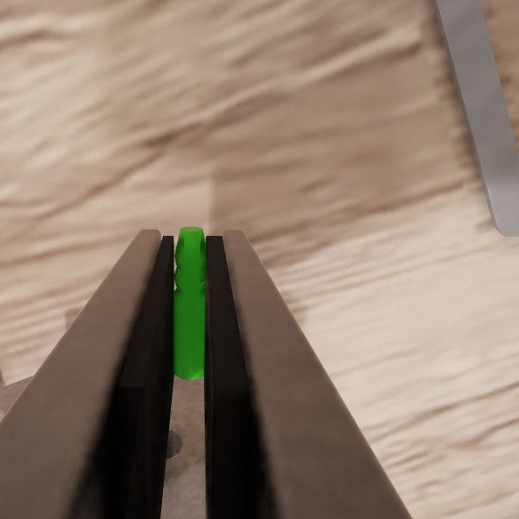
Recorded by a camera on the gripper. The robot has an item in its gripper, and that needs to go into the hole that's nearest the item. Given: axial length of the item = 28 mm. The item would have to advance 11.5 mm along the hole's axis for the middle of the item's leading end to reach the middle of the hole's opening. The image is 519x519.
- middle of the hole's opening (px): [158, 443]
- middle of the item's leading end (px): [190, 370]
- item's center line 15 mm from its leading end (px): [191, 298]
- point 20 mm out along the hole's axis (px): [157, 345]
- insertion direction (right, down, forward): [-0.02, 0.96, 0.26]
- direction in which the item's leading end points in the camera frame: [-0.01, 0.96, 0.28]
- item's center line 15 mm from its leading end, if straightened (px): [191, 297]
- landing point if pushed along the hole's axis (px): [190, 423]
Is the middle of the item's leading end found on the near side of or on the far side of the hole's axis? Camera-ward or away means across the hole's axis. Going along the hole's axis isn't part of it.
far side
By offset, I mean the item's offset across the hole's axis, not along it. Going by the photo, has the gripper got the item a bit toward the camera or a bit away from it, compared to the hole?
A bit away from the camera, 6 mm.
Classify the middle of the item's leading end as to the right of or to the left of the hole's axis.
right
